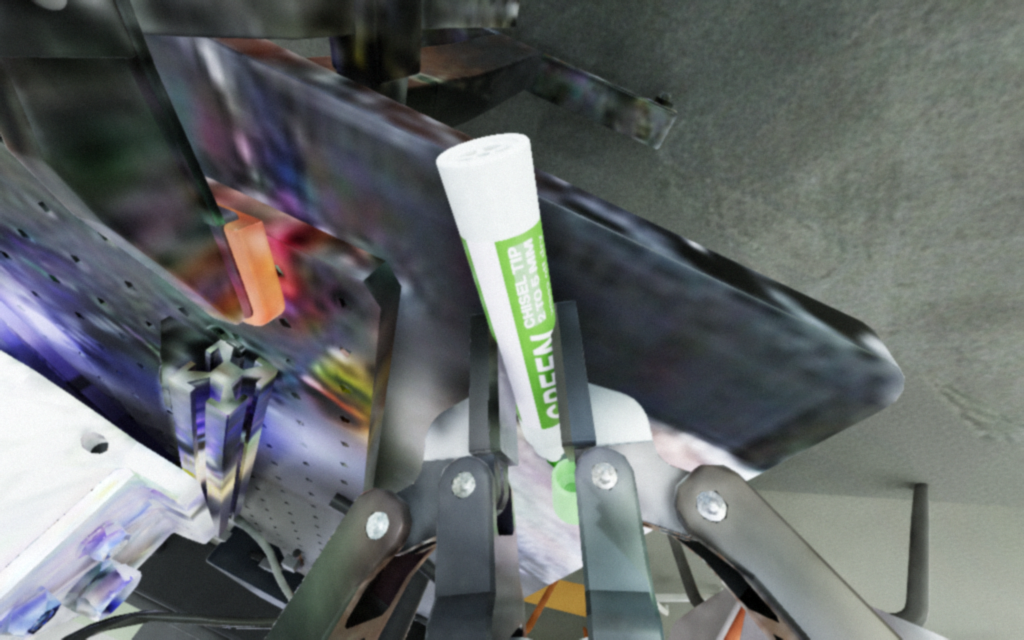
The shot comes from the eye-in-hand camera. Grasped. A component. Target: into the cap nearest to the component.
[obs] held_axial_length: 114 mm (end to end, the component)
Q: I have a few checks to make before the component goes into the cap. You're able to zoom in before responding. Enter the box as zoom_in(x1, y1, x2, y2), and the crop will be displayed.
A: zoom_in(480, 380, 630, 530)
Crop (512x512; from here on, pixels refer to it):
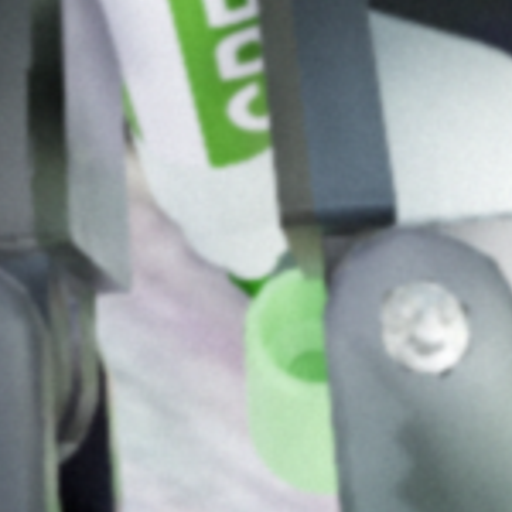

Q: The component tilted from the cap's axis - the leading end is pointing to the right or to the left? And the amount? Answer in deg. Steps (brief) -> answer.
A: Leading end at (252, 279)
30 mm back along its center line: (213, 116)
If it were straight, that would be at (236, 106)
The difference has a component of 23.5 px to the left
At about 10.29 px/mm, that's 23.5 / 10.29 = 2.3 mm
Its tail end leans asin(2.3 / 30) = 4° that way, so its leading end points to the right
So: Right, 4°

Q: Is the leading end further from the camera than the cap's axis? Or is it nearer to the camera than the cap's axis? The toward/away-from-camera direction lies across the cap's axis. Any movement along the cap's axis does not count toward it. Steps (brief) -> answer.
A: Leading end at (252, 279), cap at (315, 329)
Gap along the axis ≈ 15.5 mm
Pushed straight in, it lands at (258, 352)
Its miss has a component of 22.0 px nearer to the camera
Scale that way ≈ 7.95 px/mm
Offset = 22.0 / 7.95 = 2.8 mm
So: Nearer

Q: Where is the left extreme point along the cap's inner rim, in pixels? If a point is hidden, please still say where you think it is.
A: (259, 330)

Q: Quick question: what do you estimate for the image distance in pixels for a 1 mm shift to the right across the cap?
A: 8.4

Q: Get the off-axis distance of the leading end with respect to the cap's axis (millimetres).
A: 7.4 mm
